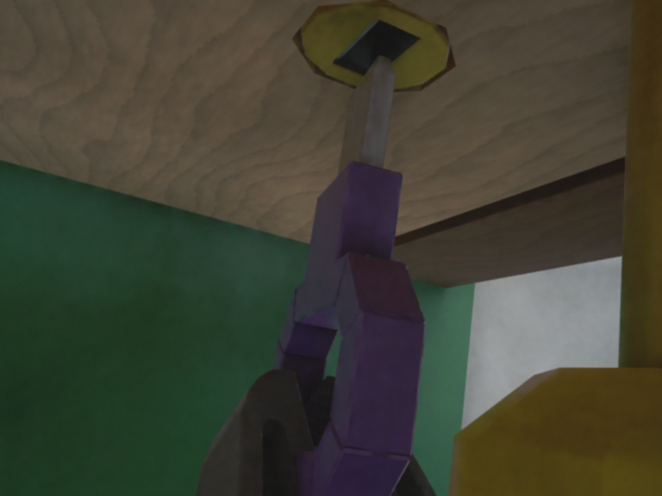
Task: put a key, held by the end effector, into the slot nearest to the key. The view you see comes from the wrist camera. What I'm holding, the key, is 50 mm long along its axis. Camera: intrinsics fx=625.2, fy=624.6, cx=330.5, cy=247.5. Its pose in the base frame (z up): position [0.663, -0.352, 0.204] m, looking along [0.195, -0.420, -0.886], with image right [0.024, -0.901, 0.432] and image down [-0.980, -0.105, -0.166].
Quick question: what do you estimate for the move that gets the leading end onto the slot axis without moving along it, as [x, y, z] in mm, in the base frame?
[0.1, 0.5, 0.0]
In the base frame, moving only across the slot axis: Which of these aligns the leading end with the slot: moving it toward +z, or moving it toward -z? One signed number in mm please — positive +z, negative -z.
0.0
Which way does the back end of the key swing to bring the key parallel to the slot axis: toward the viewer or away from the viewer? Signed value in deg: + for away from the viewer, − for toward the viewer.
1
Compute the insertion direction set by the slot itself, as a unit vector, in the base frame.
[0.99, -0.14, 0.02]
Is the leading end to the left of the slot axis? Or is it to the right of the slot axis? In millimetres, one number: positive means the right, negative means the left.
0.4
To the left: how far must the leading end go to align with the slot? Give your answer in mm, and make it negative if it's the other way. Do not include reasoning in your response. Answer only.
0.4
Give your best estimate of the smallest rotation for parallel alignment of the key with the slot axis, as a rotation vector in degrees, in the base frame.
[0, -1, 0]
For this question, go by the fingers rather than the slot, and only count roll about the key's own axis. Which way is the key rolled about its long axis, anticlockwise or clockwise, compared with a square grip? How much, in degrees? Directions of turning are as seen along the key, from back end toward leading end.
13° anticlockwise
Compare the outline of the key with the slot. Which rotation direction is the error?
Counterclockwise
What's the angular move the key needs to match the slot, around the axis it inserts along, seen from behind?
11 degrees clockwise
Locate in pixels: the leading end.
(374, 70)
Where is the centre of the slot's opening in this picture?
(373, 51)
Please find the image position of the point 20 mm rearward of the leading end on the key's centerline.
(351, 224)
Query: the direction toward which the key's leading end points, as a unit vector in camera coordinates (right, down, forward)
[0.15, -0.96, 0.25]
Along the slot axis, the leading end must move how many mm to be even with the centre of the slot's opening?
2.5 mm
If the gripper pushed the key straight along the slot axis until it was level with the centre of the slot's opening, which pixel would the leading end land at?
(376, 52)
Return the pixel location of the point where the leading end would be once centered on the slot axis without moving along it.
(370, 68)
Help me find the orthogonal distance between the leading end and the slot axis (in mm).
0.5
